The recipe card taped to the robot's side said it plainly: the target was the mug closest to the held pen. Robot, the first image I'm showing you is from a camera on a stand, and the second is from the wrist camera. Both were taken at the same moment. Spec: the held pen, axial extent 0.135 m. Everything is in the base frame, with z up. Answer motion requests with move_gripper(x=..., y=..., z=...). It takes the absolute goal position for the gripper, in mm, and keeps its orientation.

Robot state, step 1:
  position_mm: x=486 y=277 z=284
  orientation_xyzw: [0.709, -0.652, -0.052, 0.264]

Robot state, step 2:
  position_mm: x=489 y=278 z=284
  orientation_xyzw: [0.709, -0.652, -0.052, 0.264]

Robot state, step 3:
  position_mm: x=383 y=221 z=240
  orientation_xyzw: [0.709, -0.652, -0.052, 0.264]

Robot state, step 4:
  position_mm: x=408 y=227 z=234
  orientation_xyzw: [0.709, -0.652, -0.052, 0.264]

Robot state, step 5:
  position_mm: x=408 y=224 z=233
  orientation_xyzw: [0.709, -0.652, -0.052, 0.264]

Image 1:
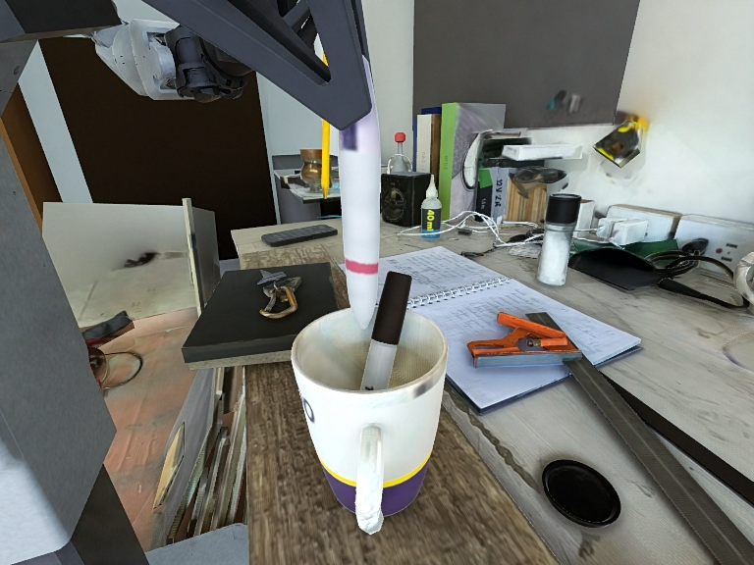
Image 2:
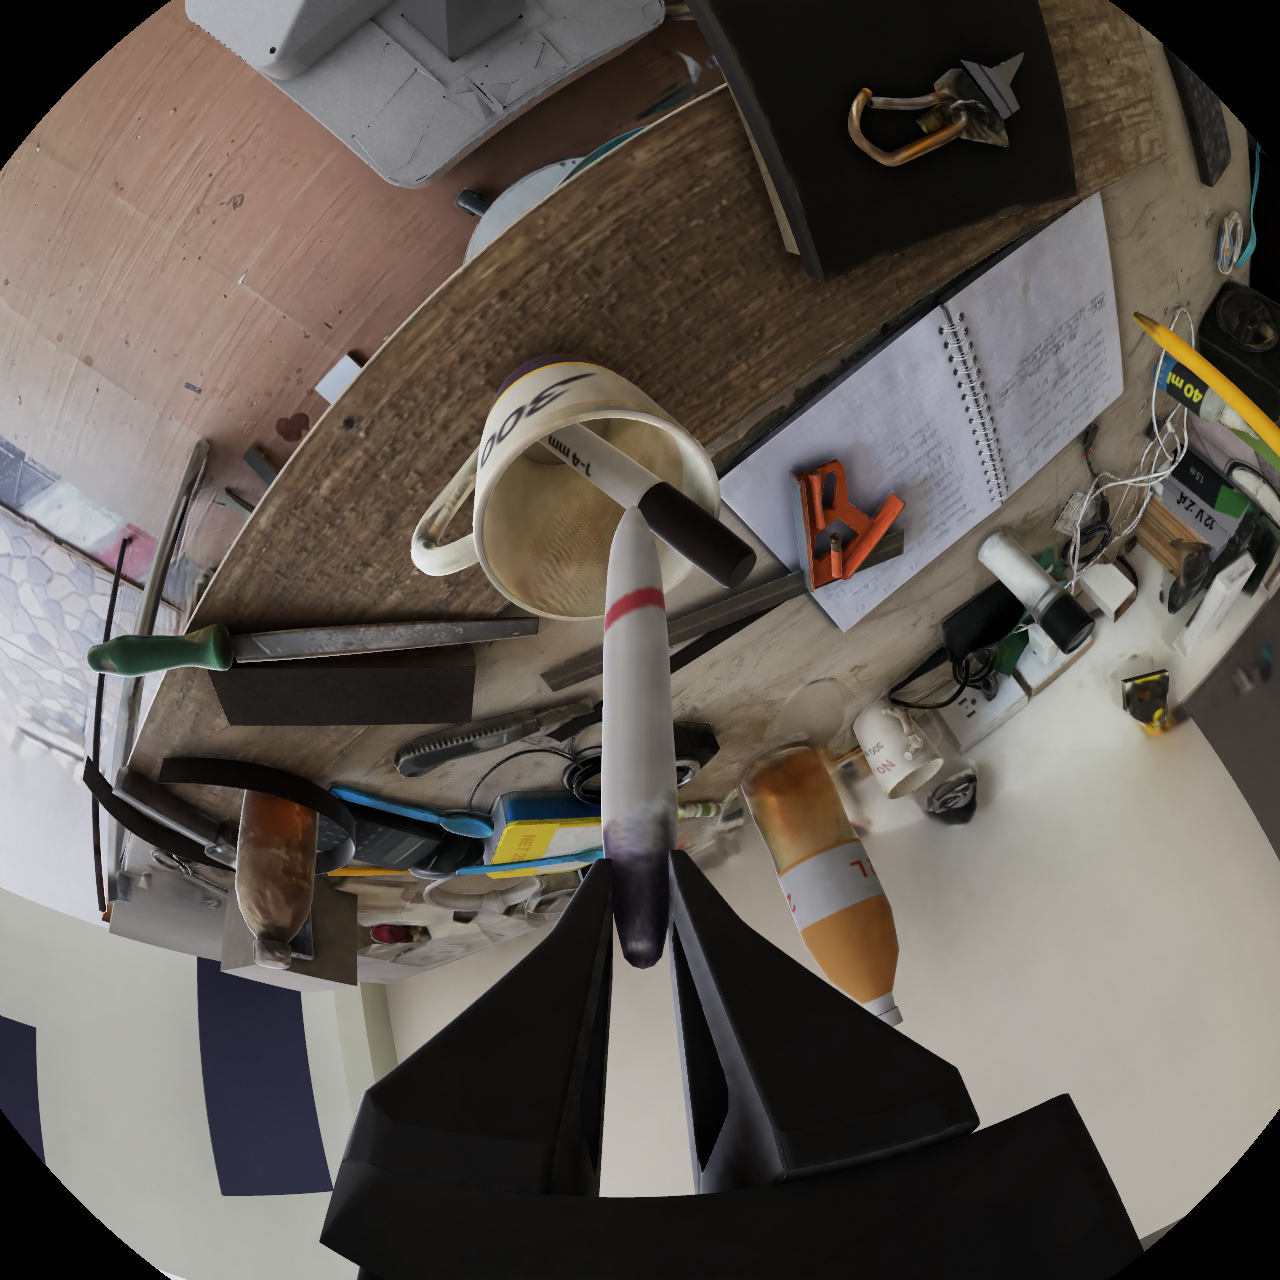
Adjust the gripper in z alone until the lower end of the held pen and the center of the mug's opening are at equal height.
move_gripper(x=408, y=224, z=232)
